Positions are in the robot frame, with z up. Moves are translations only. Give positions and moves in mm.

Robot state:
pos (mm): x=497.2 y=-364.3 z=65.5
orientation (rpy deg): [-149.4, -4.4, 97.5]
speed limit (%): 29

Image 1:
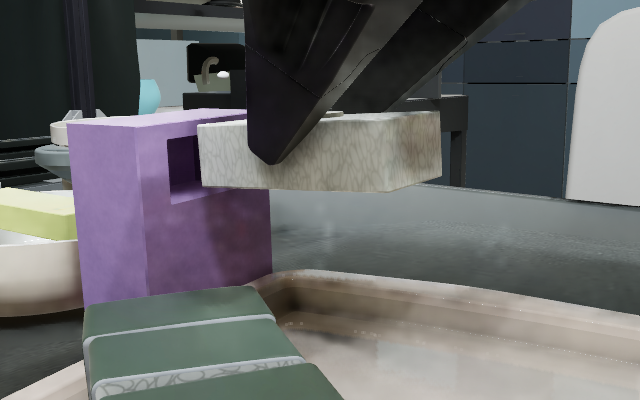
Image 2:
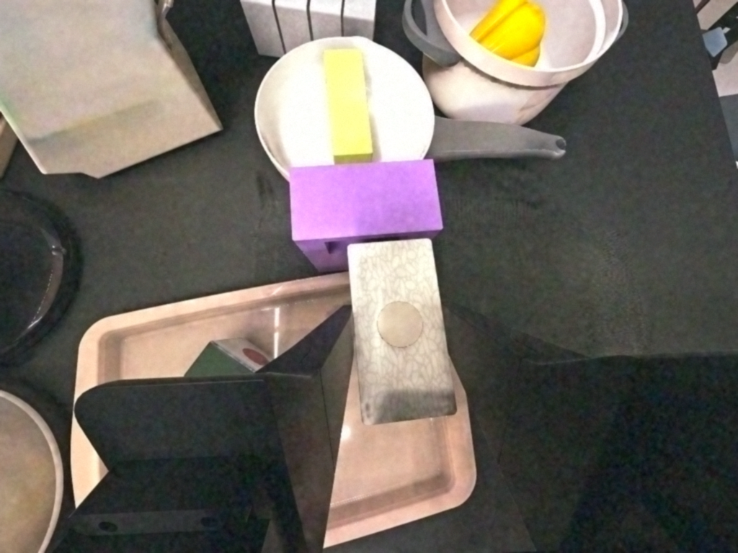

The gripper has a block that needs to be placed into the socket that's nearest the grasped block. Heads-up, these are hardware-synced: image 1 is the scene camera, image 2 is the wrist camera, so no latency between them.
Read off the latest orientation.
[-149.4, -4.4, 97.5]
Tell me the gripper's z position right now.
65.5
